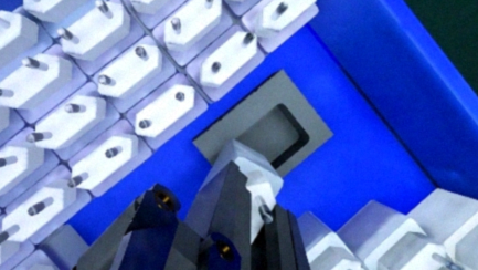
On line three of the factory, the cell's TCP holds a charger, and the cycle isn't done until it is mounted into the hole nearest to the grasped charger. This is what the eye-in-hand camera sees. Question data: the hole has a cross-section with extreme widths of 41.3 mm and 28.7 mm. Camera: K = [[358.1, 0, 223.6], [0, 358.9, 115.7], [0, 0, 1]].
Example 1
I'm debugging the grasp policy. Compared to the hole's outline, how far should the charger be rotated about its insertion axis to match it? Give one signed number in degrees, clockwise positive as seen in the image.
21.7°
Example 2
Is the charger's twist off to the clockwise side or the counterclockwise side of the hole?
counterclockwise
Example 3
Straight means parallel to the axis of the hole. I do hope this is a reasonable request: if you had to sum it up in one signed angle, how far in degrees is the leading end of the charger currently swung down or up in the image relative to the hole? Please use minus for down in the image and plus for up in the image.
+6.7°
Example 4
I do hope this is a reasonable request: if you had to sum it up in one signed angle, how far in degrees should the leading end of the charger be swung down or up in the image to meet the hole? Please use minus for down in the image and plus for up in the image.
-6.7°
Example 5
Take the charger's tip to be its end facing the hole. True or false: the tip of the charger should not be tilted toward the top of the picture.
True
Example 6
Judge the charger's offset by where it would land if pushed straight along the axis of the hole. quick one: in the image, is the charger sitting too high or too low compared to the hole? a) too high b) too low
b
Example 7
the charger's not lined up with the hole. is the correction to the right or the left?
to the right
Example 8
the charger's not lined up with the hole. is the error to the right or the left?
to the left
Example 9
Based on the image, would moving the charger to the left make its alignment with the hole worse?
Yes
